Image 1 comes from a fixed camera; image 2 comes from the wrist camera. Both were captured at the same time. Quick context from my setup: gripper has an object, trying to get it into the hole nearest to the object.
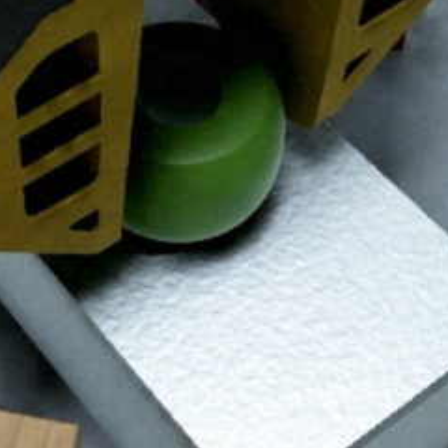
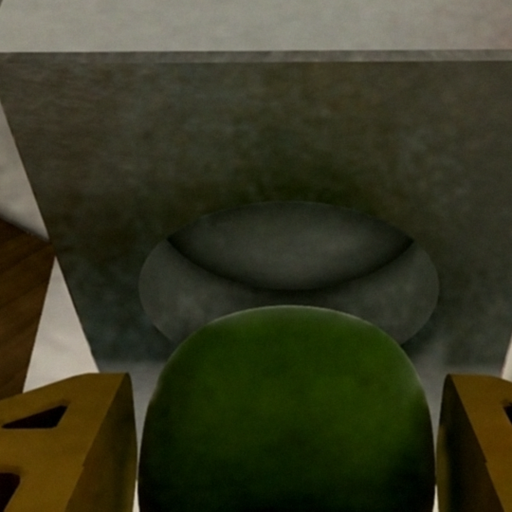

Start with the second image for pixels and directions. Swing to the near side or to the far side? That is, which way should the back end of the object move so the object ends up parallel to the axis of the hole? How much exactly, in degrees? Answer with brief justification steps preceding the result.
Leading end at (290,364)
10 mm back along its center line: (288,455)
If it were straight, that would be at (289,455)
The difference has a component of 1.0 px to the far side
At about 4.5 px/mm, that's 1.0 / 4.5 = 0.2 mm
Its back end leans asin(0.2 / 10) = 1° that way, so its leading end points to the near side
Answer: 1° to the near side

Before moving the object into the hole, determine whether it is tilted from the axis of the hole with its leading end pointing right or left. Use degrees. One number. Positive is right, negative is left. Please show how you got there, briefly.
Leading end at (290,364)
10 mm back along its center line: (288,455)
If it were straight, that would be at (289,455)
The difference has a component of 0.5 px left
At about 10.19 px/mm, that's 0.5 / 10.19 = 0.0 mm
Its back end leans asin(0.0 / 10) = 0° that way
Answer: 0

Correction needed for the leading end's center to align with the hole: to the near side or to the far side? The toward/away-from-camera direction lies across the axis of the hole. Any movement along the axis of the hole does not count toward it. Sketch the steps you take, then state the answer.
The second image: leading end at (290,364), hole at (290,297)
The first image: leading end at (174,168), hole at (150,161)
Let g be the gap along the axis, d the offset away from the second image's camera, and s the offset to the right in the second image
s ≈ 0.2 mm
In the second image it looks 7.0 mm out along the axis: 0.83 g + 0.56 d = 7.0
In the first image it looks -0.9 mm out along the axis: 0.55 g - 0.67 d + 0.51 s = -0.9
Solving: g = 4.8 mm, d = 5.4 mm
Answer: Near side
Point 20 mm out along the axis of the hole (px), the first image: (151,81)
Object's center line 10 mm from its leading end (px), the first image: (176,130)
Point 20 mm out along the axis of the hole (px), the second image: (286,484)
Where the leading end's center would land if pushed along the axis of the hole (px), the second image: (291,325)
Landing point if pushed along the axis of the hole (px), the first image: (174,186)

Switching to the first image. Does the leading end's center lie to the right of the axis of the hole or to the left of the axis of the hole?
Right

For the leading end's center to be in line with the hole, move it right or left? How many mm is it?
3.5 mm left
